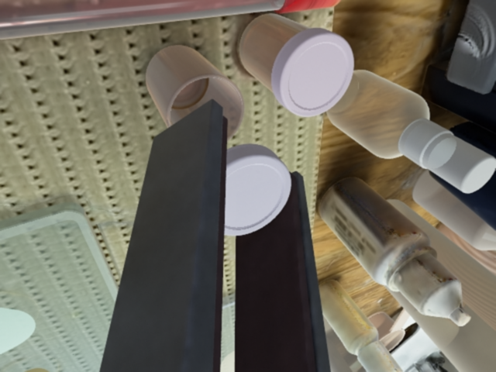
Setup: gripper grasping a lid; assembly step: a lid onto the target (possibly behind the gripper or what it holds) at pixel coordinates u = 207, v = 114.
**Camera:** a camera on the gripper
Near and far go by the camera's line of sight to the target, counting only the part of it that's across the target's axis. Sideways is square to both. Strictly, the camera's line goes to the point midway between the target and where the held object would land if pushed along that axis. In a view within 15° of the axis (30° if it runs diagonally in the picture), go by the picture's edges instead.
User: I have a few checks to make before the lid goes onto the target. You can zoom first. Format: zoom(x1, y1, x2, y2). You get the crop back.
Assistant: zoom(150, 20, 420, 290)
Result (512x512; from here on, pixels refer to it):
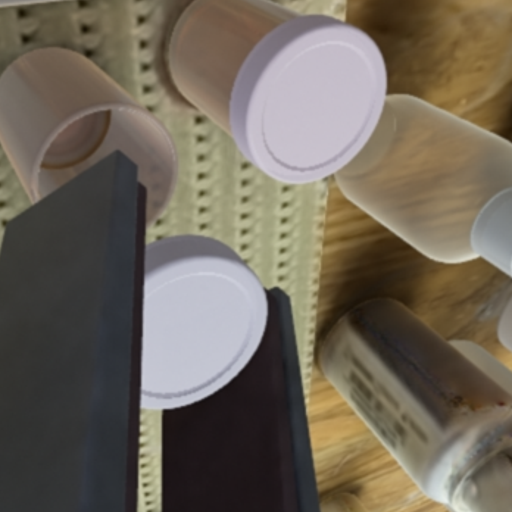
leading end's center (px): (170, 314)
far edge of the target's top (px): (146, 232)
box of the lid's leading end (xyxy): [83, 234, 249, 386]
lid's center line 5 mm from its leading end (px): (185, 335)
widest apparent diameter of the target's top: 155 px
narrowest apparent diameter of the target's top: 138 px
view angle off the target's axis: 30 degrees
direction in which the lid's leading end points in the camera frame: [-0.41, -0.54, 0.74]
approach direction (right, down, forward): [-0.40, -0.54, 0.74]
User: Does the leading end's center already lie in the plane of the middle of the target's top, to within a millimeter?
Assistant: no
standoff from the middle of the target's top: 16.9 mm
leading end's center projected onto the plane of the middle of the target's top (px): (126, 253)
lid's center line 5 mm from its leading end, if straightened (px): (185, 336)
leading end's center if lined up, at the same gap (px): (153, 236)
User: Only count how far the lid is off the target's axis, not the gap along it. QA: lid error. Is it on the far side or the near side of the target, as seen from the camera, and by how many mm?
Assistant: Far side, 11.7 mm
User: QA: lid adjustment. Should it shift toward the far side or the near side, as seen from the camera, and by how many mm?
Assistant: Near side, 11.7 mm
